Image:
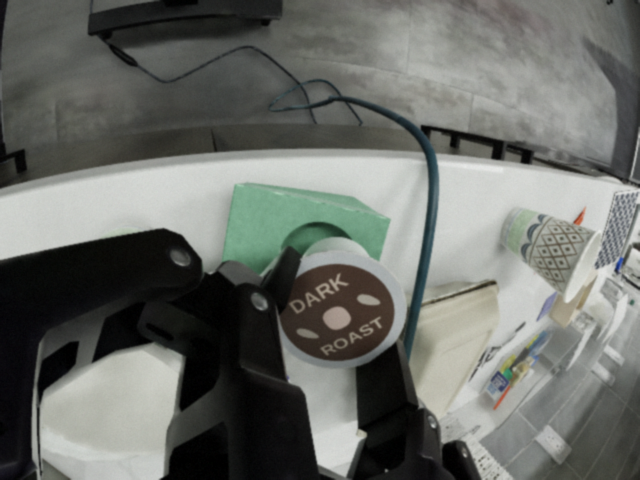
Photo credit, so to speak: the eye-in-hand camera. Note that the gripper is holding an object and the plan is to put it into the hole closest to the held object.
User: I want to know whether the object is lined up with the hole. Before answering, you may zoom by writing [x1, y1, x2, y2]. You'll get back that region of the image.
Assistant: [200, 170, 380, 350]
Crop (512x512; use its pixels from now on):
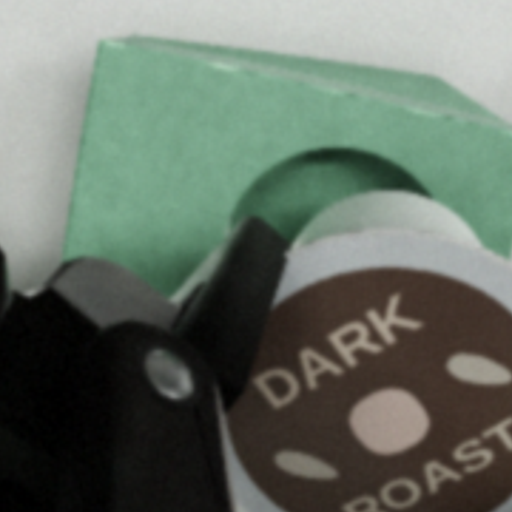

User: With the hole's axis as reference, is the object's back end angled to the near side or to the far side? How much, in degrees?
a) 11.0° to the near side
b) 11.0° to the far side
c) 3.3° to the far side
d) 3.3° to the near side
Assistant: c

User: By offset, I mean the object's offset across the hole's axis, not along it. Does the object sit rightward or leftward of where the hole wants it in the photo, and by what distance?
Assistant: Rightward, 7.9 mm

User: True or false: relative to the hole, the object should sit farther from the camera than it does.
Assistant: False

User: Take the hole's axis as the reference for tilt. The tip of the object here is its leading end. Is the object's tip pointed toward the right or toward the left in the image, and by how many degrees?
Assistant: Toward the right, 6.0°

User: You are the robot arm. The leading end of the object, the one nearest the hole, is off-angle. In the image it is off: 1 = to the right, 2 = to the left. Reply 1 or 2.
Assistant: 1
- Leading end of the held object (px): (387, 289)
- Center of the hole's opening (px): (336, 259)
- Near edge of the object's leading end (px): (365, 190)
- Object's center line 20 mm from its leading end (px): (387, 338)
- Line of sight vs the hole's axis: 16.3°
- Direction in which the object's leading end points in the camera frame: [0.05, -0.28, 0.96]
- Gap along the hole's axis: 9.9 mm
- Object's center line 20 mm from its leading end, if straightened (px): (399, 329)
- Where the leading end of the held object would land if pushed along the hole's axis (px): (382, 272)
